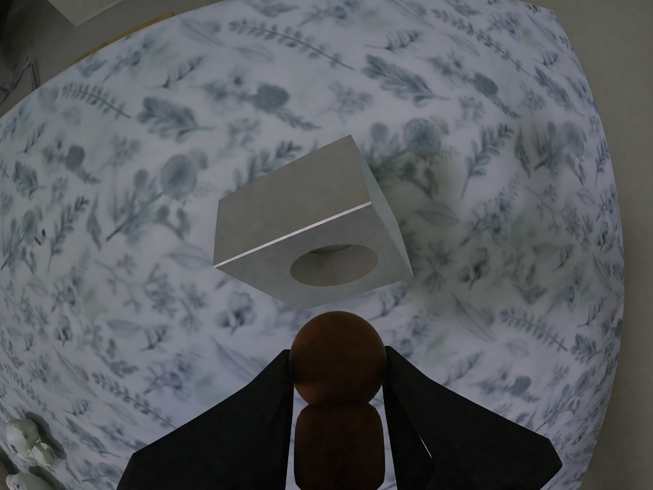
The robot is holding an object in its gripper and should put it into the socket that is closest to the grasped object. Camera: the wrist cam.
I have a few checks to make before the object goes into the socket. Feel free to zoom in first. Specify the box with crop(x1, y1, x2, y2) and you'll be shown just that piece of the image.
crop(190, 120, 560, 490)
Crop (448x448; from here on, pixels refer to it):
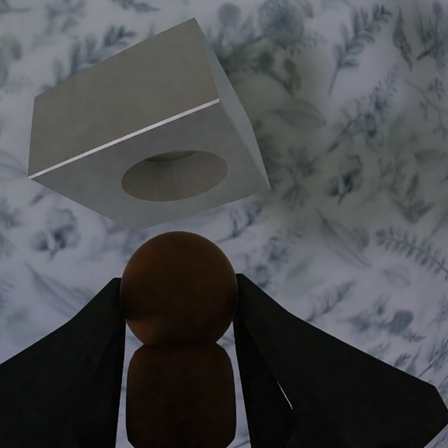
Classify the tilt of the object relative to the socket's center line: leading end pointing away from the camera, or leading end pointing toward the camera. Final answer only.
toward
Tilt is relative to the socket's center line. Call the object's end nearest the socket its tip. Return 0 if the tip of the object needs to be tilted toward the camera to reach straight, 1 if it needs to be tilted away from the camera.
1
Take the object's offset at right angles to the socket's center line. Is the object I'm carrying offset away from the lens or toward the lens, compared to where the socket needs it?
It's offset away from the lens.
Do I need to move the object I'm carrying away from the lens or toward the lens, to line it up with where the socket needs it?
I need to move it toward the lens.
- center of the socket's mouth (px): (175, 179)
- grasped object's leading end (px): (177, 233)
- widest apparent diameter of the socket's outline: 107 px
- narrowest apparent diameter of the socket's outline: 49 px
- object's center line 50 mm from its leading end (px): (181, 391)
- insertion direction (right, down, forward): [-0.13, -0.85, 0.52]
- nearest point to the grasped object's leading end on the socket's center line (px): (183, 230)
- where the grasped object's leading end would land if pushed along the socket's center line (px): (169, 181)
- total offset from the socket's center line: 2.5 mm
